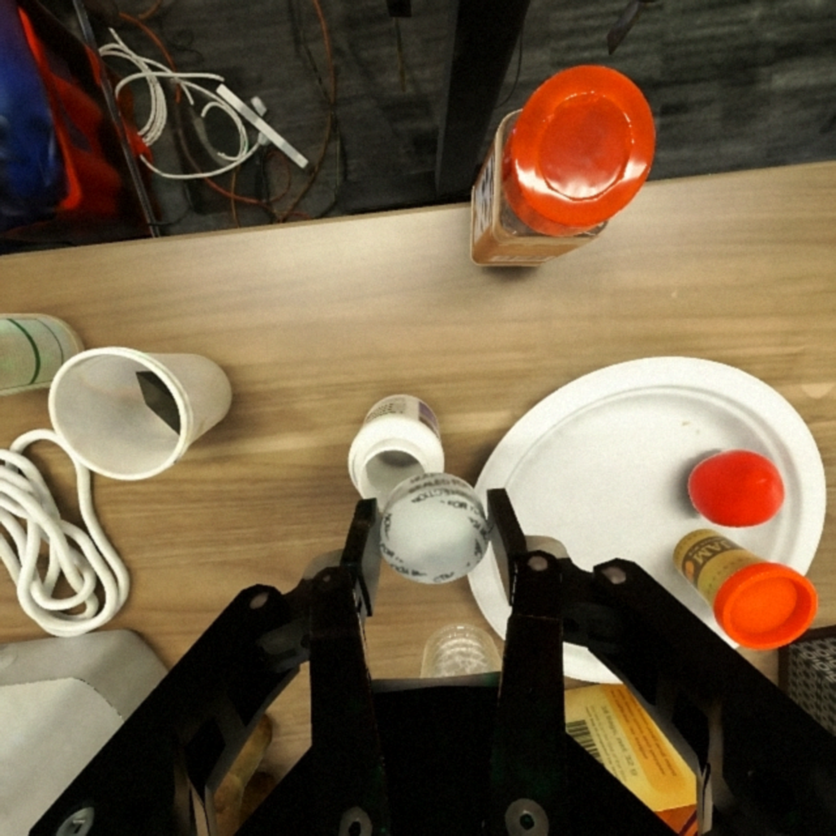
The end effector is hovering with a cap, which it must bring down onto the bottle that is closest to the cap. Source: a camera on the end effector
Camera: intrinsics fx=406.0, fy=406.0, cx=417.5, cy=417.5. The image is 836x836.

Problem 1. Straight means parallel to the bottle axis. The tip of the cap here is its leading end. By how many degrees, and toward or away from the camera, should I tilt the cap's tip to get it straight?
5 degrees, away from the camera.
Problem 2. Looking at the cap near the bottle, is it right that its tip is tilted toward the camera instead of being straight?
Yes
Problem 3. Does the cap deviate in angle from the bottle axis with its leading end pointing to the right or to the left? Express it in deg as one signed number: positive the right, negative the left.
0
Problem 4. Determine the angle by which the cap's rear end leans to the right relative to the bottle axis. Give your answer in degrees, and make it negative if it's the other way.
0
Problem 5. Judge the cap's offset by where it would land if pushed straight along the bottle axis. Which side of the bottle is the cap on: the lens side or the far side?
the far side
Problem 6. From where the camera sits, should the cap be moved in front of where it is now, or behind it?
in front
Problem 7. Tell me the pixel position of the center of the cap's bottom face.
[433, 514]
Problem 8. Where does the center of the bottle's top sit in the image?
[393, 481]
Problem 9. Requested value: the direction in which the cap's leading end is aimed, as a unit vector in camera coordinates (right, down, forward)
[0.00, -0.33, 0.94]
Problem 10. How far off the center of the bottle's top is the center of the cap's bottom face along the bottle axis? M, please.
0.0175 m
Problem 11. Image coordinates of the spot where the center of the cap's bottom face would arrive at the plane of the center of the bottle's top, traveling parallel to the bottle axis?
[431, 495]
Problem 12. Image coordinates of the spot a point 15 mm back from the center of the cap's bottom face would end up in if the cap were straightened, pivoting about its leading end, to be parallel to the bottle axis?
[434, 534]
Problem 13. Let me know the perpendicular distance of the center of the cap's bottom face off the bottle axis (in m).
0.0178 m
